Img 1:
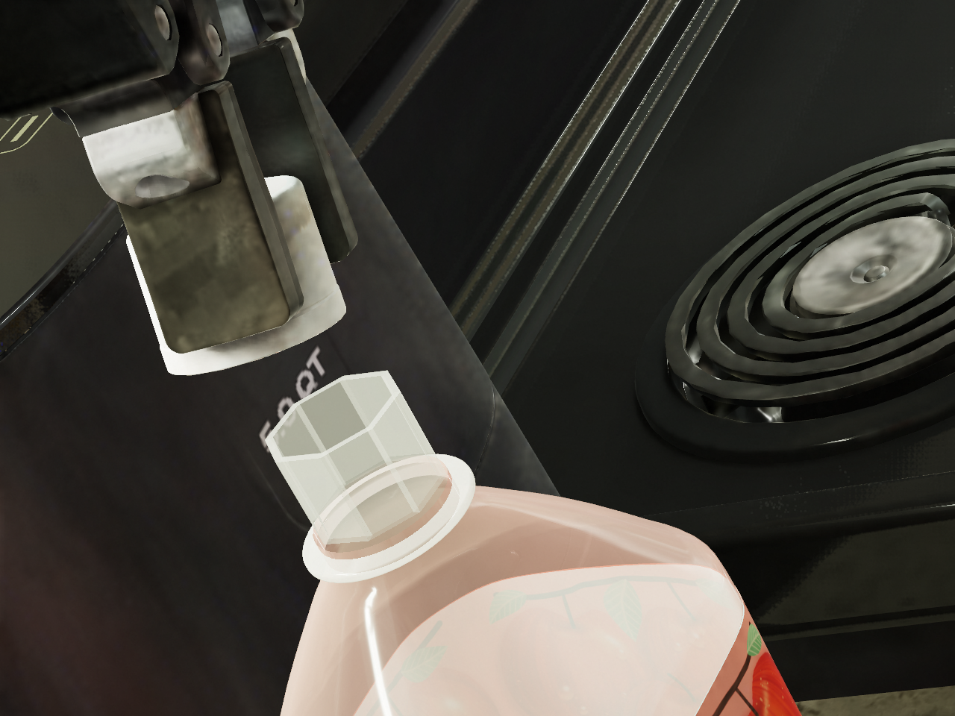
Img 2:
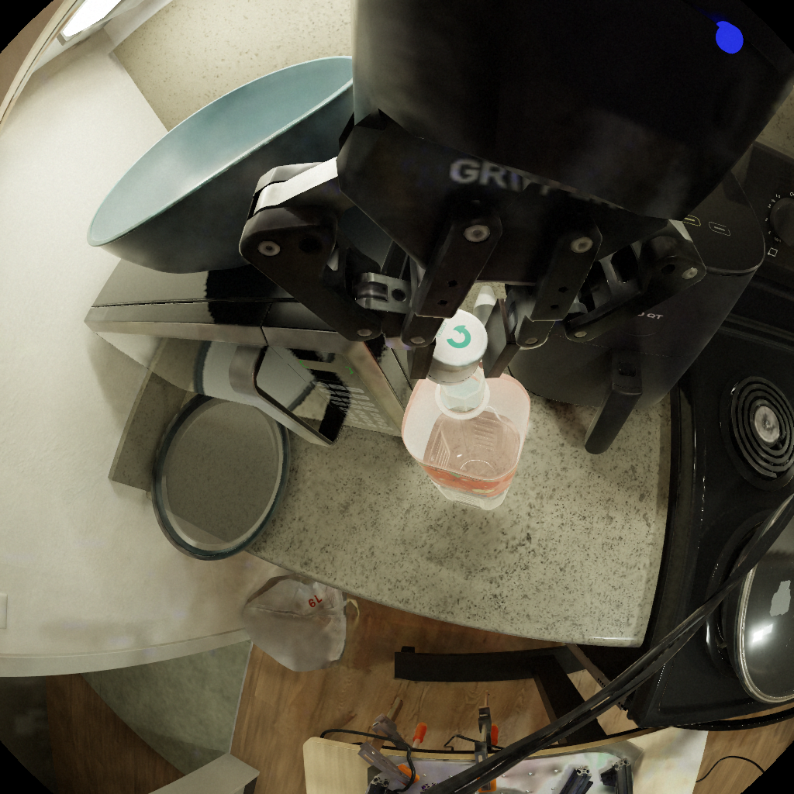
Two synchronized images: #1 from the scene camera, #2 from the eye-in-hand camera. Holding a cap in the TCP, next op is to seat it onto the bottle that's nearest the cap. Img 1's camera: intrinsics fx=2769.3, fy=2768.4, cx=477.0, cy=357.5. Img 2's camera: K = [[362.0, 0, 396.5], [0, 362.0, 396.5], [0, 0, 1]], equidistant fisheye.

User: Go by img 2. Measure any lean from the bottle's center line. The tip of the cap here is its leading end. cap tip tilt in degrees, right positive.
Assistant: -14
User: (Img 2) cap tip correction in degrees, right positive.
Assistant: 14
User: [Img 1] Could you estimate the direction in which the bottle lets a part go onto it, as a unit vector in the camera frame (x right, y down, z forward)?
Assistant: [0.43, 0.79, 0.43]
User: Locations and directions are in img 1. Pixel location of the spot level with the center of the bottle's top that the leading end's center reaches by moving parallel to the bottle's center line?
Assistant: [314, 438]
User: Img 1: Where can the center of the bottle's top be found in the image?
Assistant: [332, 415]
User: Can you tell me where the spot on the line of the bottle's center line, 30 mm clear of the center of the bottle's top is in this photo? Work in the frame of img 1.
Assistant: [248, 268]
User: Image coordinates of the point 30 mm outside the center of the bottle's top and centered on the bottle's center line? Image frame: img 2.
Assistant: [457, 350]
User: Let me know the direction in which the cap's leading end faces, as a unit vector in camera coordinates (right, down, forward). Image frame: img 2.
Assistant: [-0.02, 0.32, 0.95]
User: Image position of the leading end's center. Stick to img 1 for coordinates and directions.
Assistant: [257, 340]
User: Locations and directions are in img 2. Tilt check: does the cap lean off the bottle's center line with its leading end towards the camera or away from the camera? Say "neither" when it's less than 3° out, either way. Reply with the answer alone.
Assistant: away
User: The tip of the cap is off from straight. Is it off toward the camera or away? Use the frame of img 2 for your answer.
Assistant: away
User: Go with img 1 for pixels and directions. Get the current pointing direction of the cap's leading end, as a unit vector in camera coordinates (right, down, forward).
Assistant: [0.30, 0.93, 0.23]
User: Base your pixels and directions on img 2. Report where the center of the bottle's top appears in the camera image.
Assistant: [461, 378]
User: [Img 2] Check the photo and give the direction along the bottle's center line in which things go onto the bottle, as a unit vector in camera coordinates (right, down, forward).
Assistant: [0.23, 0.39, 0.89]
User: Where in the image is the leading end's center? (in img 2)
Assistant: [447, 357]
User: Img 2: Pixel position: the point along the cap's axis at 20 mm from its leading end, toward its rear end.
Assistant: [453, 338]
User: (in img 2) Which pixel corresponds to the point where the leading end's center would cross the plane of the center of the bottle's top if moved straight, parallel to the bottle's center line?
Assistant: [451, 375]
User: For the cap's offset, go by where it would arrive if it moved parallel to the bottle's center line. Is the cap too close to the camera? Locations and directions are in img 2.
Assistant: No.
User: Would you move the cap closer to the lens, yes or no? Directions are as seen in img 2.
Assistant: Yes
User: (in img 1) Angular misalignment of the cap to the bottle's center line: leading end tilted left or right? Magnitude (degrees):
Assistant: left, 11°
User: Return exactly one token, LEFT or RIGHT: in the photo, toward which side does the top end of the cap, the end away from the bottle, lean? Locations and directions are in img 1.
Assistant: RIGHT
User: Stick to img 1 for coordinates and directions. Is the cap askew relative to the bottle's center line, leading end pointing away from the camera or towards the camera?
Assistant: towards
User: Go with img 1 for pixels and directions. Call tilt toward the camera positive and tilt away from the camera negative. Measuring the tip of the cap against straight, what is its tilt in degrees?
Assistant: +11°
